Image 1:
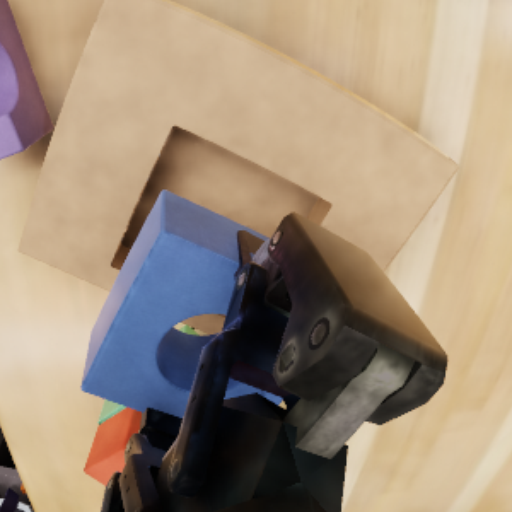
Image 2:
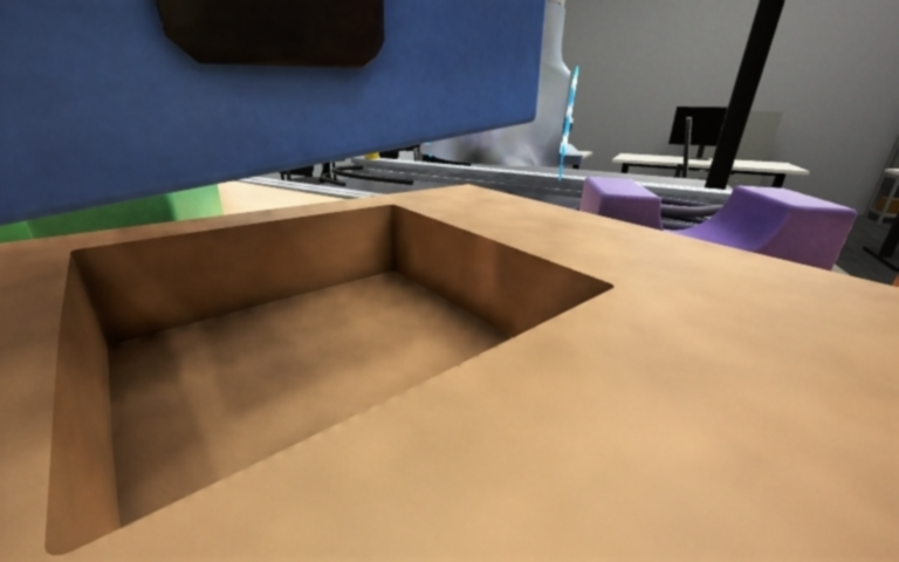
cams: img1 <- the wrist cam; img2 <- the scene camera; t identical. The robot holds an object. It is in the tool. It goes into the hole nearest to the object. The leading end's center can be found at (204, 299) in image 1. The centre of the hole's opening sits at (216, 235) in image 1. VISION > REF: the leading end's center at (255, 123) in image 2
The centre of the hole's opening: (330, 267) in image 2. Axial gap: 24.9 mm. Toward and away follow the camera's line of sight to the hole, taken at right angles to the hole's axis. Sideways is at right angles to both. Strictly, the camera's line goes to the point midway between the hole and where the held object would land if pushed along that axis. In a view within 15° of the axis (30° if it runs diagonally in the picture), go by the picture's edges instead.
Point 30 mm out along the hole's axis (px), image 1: (211, 269)
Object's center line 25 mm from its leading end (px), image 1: (208, 335)
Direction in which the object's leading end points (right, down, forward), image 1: [-0.07, -0.56, 0.82]
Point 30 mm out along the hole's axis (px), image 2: (314, 95)
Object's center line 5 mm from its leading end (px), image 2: (247, 94)
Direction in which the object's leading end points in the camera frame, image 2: [0.03, 0.85, 0.53]
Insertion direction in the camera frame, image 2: [-0.03, 0.91, 0.41]
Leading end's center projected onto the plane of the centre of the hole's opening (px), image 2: (274, 247)
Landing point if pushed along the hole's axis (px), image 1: (208, 270)
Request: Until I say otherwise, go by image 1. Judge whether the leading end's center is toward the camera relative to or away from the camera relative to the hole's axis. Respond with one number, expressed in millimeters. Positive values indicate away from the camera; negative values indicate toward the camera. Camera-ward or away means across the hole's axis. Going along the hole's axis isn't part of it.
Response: 18
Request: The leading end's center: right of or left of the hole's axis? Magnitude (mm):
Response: Left, 1 mm
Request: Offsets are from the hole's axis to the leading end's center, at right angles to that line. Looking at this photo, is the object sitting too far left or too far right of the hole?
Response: It's sitting too far left.
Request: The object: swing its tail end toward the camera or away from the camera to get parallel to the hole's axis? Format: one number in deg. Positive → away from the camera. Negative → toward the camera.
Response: 1
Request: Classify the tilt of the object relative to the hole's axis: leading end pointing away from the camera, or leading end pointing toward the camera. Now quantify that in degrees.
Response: Away, 1 deg
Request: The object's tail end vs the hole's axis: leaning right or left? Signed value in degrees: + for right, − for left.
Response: 8
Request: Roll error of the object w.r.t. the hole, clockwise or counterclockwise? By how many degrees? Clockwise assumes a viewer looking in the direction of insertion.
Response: Clockwise, 3 deg
